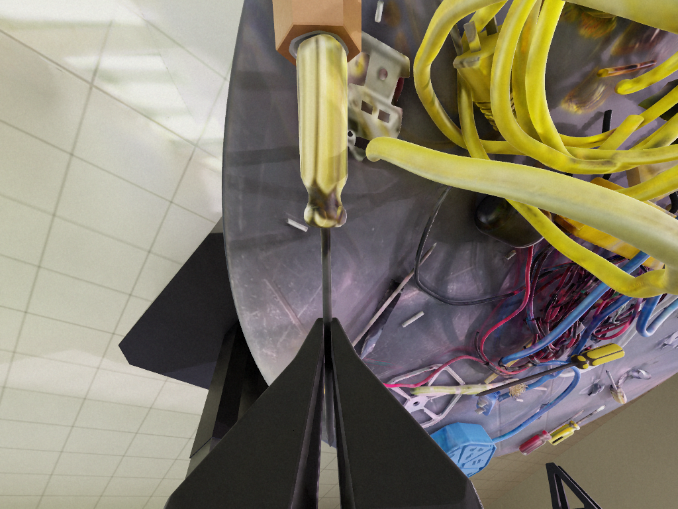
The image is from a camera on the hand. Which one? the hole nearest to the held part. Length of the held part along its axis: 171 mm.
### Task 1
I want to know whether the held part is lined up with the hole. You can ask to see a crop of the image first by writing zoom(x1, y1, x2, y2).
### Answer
zoom(150, 0, 450, 300)
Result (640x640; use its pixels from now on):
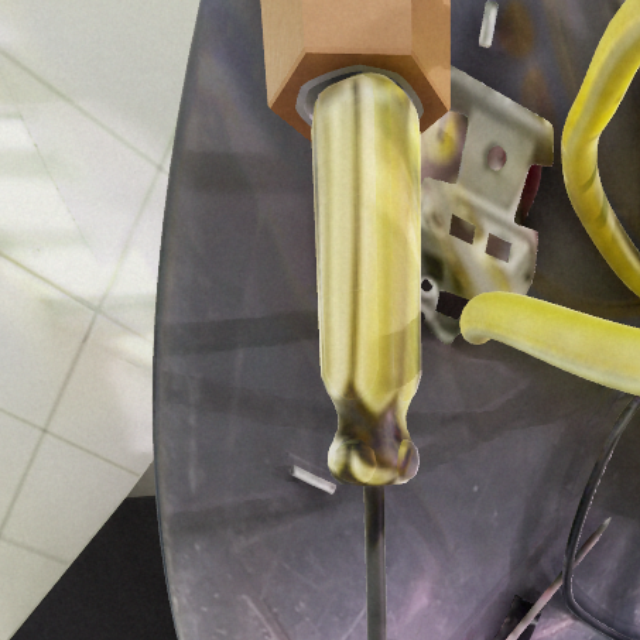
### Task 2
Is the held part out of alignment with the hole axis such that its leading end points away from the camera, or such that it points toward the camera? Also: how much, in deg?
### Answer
2° away
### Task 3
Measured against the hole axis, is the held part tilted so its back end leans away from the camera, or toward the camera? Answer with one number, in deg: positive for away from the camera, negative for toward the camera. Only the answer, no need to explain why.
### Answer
-2
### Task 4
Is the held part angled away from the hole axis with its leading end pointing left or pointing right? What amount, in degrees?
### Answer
1° right
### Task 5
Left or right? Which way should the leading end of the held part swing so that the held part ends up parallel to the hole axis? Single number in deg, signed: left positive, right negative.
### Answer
1
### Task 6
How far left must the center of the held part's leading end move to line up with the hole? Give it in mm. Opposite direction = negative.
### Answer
1
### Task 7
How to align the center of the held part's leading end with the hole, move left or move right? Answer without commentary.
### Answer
Left
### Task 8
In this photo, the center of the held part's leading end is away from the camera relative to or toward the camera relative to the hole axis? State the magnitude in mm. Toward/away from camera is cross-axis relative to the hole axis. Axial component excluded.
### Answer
5 mm toward
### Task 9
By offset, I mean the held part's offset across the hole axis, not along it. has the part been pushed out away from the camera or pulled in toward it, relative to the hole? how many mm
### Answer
pulled in toward the camera, 5 mm
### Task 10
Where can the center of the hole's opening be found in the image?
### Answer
(360, 110)
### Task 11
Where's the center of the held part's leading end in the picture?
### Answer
(365, 93)
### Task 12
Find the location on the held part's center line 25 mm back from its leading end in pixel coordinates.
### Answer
(368, 255)
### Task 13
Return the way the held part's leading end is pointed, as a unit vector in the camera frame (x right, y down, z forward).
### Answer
[-0.01, -0.98, -0.18]
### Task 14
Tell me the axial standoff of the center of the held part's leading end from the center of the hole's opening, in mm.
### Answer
0
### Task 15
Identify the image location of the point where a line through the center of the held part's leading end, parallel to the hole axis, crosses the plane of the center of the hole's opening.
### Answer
(365, 91)
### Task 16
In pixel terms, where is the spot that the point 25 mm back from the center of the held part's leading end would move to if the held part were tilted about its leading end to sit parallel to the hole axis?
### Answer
(370, 257)
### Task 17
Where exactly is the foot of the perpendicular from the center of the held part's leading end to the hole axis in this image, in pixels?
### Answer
(360, 111)
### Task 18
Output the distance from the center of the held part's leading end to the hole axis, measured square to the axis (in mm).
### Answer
5
